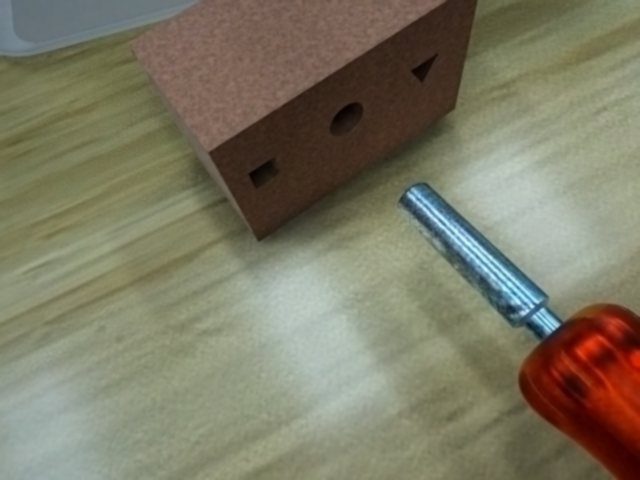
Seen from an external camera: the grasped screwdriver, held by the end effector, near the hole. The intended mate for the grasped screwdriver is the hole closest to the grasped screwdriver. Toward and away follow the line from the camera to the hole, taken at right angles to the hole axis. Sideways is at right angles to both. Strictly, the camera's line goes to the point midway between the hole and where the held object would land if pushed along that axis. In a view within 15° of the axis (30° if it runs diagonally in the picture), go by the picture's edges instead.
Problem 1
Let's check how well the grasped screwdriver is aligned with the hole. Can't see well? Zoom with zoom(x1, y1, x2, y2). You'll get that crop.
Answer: zoom(240, 50, 530, 340)
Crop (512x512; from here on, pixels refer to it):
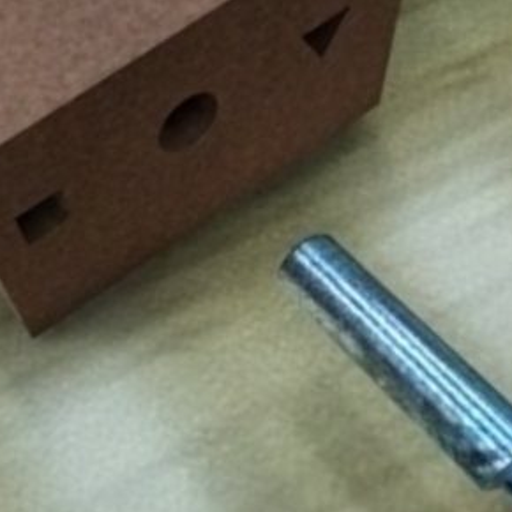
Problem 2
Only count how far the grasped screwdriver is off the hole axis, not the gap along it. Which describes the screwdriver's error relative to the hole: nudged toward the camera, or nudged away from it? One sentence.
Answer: It's nudged away from the camera.
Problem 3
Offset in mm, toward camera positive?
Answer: -3 mm
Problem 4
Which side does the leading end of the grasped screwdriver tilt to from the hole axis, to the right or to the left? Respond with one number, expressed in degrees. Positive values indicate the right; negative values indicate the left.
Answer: -2.6
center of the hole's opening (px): (188, 123)
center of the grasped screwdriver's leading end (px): (302, 259)
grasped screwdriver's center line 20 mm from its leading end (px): (400, 353)
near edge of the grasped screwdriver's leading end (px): (291, 248)
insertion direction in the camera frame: [-0.57, -0.72, 0.39]
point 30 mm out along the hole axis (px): (313, 256)
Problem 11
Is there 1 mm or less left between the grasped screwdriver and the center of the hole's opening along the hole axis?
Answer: no
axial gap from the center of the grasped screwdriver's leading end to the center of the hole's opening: 28 mm
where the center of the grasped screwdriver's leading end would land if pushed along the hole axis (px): (187, 136)
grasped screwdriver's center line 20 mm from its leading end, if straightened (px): (396, 360)
